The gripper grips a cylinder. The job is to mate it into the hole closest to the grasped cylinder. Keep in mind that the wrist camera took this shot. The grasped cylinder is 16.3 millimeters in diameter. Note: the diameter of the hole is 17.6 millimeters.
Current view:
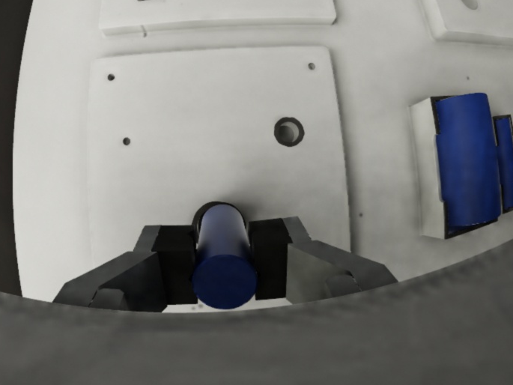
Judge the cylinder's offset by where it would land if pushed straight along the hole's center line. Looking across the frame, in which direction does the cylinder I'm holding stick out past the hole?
To the right.

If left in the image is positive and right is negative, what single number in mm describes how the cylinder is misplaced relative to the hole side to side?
-1.4 mm

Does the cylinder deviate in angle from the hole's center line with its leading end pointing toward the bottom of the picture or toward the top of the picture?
Up

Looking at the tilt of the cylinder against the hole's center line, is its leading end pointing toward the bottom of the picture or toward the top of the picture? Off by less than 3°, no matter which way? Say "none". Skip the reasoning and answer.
Up

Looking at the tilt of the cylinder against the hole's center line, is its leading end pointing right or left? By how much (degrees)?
0°

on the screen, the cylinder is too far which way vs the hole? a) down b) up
b

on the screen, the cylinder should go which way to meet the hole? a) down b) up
a
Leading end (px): (222, 223)
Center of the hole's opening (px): (218, 228)
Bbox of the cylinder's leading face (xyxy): [201, 204, 242, 242]
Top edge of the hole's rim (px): (218, 206)
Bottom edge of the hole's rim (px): (218, 249)
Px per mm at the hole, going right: 2.5
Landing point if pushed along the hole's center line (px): (222, 222)
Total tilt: 10°
